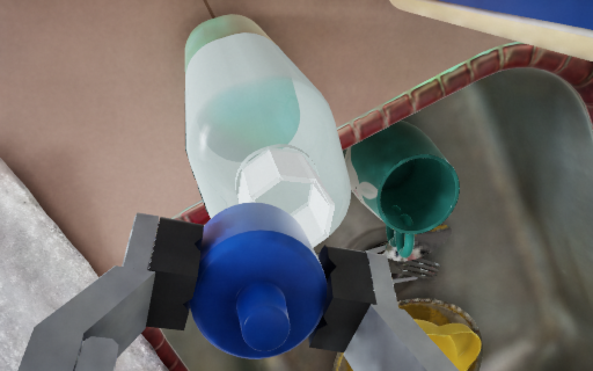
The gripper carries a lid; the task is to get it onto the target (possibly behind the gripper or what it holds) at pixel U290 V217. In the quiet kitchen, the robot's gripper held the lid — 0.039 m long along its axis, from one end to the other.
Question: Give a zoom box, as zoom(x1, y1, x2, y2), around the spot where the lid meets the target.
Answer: zoom(120, 91, 400, 371)
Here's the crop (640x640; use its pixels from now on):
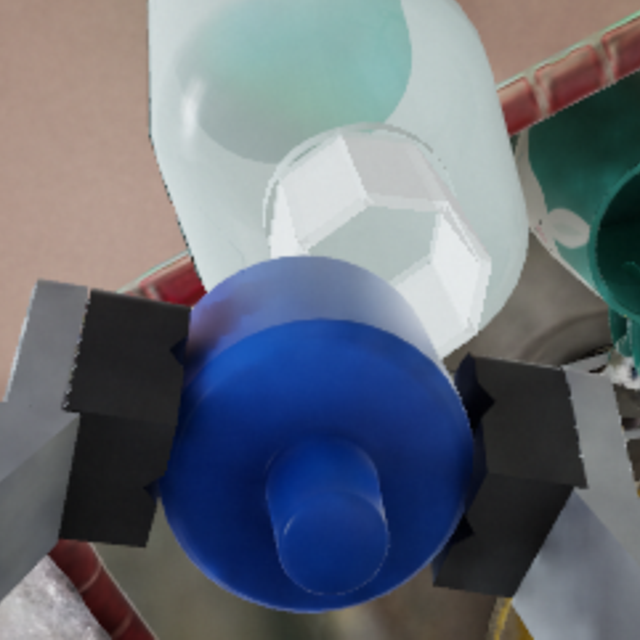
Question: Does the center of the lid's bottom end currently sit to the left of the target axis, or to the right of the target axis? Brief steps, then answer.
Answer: Leading end at (301, 381), target at (390, 289)
Gap along the axis ≈ 5.5 mm
Pushed straight on, it lands at (296, 358)
Its miss has a component of 109.8 px to the left
Scale that way ≈ 9.02 px/mm
Offset = 109.8 / 9.02 = 12.2 mm
=> Left
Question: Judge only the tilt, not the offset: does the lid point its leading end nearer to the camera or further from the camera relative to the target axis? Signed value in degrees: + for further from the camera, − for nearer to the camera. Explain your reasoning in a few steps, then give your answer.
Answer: If it were straight, the lid would be seen about 30° from end-on
It's seen about 21° from end-on
Its back end leans 30 - 21 = 9° nearer to the camera, so its leading end points further from the camera
=> 9
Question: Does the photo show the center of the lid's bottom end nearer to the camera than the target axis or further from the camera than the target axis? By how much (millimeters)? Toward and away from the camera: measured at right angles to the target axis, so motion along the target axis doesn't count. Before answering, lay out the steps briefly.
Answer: Leading end at (301, 381), target at (390, 289)
Gap along the axis ≈ 5.5 mm
Pushed straight on, it lands at (296, 358)
Its miss has a component of 38.0 px further from the camera
Scale that way ≈ 7.95 px/mm
Offset = 38.0 / 7.95 = 4.8 mm
=> 4.8 mm further
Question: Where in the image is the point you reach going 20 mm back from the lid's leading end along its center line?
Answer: (316, 457)
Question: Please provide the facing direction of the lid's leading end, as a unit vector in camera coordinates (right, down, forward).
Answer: [-0.14, -0.23, 0.96]
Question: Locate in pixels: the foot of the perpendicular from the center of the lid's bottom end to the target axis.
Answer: (398, 311)
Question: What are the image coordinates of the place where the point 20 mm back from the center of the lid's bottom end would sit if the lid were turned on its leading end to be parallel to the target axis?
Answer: (324, 484)
